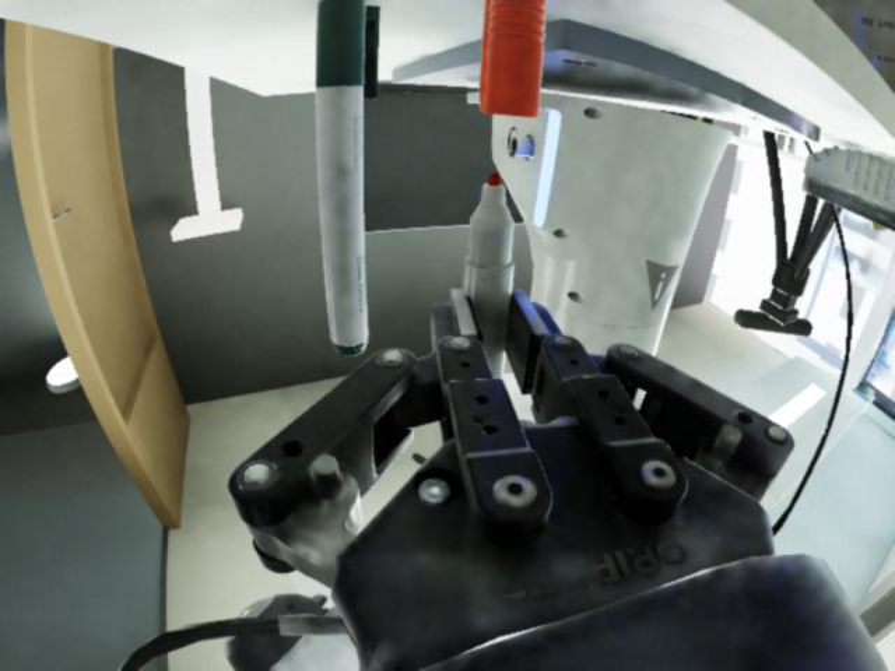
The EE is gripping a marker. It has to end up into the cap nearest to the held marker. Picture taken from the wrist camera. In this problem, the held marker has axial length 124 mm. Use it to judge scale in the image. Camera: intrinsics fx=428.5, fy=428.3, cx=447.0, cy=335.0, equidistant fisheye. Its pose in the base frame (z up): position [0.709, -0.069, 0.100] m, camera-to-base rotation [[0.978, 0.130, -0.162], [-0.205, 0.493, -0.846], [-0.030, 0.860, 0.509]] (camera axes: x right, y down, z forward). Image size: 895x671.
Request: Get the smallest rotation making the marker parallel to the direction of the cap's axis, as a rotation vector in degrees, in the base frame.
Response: [-2, 0, 0]

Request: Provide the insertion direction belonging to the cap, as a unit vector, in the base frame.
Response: [0.00, 0.00, -1.00]

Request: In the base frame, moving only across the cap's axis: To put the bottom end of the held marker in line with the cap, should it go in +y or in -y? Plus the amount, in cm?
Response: Unclear from this view: probably between 1.30 cm -y and 1.30 cm +y. A closer look or another angle would help.

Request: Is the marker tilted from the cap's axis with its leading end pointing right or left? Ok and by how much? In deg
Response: 0.4 degrees left

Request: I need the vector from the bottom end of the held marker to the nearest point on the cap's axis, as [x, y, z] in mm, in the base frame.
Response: [3.9, 2.7, 0.0]

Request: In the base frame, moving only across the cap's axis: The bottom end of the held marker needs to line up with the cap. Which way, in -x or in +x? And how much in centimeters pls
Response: 0.39 cm +x

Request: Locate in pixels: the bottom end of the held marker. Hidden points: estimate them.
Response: [494, 173]

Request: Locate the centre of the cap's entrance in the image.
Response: [510, 115]

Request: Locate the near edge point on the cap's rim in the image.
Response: [510, 115]

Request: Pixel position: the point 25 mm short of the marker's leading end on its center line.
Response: [490, 245]

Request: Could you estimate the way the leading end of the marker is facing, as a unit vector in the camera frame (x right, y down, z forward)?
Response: [0.02, -0.85, -0.53]

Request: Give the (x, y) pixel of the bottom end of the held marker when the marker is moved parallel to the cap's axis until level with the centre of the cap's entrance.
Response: [498, 114]
